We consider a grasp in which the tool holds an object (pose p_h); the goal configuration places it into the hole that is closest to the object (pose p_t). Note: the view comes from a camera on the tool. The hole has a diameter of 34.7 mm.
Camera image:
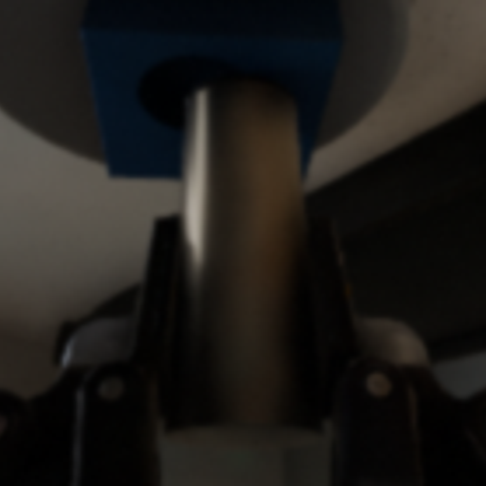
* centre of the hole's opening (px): (197, 97)
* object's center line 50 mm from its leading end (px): (242, 280)
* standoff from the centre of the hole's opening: 2 mm
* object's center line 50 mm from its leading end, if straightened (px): (239, 278)
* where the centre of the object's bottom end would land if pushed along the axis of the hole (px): (240, 105)
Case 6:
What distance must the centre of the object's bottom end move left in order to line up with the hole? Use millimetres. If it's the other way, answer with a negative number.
13
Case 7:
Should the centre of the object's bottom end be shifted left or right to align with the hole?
left
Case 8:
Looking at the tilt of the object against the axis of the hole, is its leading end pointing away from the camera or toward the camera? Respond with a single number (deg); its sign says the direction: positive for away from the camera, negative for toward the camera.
-2
